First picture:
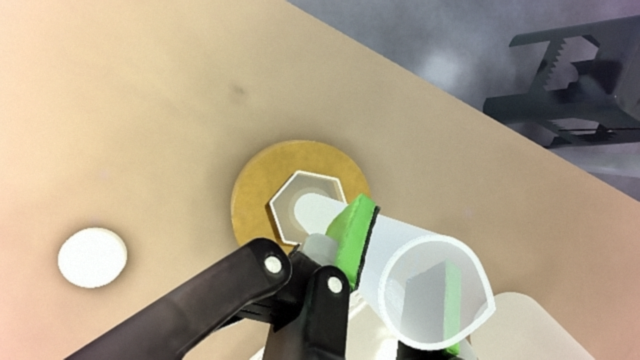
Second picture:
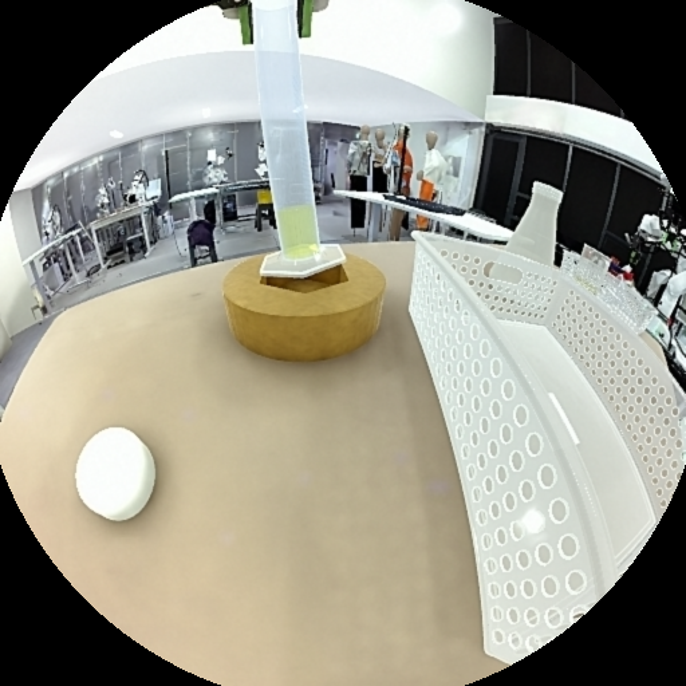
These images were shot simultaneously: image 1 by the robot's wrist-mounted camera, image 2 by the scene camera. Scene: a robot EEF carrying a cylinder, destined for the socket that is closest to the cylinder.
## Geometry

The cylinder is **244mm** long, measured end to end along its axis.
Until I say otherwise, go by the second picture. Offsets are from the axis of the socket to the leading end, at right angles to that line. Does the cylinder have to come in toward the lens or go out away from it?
in
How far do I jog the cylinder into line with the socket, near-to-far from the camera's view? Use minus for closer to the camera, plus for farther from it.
-5.4 mm
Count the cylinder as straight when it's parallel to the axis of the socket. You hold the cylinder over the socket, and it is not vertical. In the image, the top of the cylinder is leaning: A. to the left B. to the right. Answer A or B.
A
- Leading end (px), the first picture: (310, 209)
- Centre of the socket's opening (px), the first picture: (305, 212)
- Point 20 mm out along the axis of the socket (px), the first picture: (310, 217)
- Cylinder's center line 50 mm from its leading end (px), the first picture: (319, 215)
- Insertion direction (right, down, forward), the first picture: [-0.26, -0.13, 0.96]
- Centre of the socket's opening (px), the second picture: (303, 271)
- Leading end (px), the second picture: (302, 260)
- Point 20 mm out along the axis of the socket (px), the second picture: (303, 248)
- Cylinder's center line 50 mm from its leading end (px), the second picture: (293, 201)
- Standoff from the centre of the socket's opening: 8.2 mm
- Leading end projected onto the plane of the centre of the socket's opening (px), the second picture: (302, 269)
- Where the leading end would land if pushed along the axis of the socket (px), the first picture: (308, 208)
